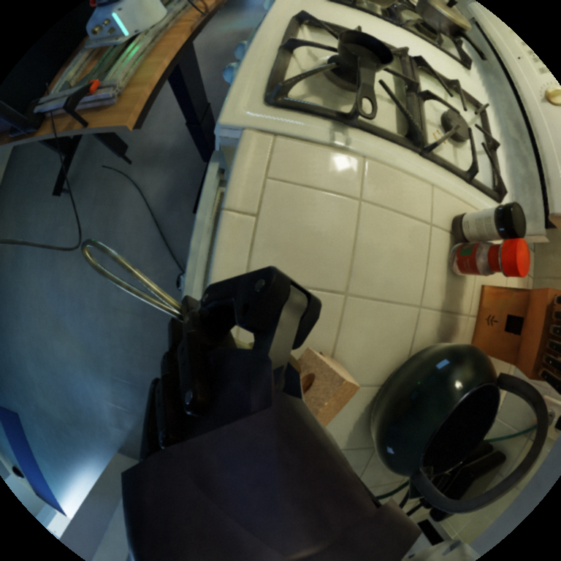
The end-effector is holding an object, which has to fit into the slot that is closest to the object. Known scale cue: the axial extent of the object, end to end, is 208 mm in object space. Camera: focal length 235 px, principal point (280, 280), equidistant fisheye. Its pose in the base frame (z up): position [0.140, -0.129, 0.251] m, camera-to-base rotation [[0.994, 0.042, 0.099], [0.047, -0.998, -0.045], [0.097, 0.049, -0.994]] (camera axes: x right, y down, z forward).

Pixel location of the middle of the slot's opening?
(301, 387)
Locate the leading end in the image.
(299, 376)
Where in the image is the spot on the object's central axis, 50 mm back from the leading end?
(252, 353)
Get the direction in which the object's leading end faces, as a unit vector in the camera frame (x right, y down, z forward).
[0.78, 0.54, 0.32]
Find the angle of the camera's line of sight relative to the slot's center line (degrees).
34 degrees
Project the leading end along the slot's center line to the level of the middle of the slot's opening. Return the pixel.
(302, 378)
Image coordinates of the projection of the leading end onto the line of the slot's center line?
(298, 386)
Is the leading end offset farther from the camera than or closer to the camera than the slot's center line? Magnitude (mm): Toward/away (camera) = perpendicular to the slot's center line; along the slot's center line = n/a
farther, 2.6 mm
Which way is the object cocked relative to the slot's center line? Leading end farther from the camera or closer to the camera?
closer
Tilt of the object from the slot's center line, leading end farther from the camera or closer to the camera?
closer
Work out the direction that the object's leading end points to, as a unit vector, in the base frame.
[0.83, -0.52, -0.22]
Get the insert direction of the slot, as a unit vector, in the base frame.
[0.67, -0.52, -0.53]
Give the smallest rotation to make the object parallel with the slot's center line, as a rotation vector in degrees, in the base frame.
[10, 17, -5]
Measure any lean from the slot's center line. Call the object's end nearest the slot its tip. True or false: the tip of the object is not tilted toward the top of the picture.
True
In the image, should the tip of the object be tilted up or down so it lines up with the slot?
up
